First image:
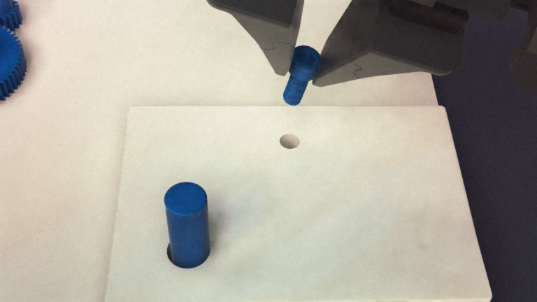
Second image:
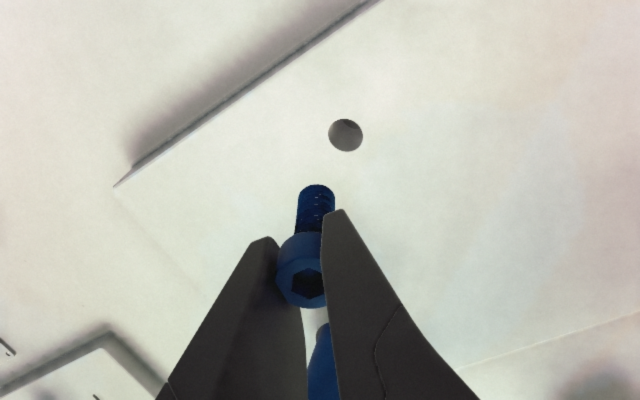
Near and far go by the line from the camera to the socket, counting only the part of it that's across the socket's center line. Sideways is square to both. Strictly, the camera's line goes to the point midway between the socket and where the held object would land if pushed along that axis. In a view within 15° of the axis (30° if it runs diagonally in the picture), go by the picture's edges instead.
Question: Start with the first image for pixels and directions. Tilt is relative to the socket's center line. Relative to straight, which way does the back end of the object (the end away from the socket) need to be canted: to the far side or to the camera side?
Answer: Far side
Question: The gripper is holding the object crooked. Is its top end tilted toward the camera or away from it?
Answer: toward
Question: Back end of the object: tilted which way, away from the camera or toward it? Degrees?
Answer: Toward the camera, 8°
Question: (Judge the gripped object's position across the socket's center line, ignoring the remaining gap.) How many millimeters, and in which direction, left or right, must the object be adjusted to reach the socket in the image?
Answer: 0.8 mm, right
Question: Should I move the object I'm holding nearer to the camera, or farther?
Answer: I should move it farther.
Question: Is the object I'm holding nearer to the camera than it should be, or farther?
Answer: It's nearer than it should be.
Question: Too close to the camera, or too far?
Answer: Too close.
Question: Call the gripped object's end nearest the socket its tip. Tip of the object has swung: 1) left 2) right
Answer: 1
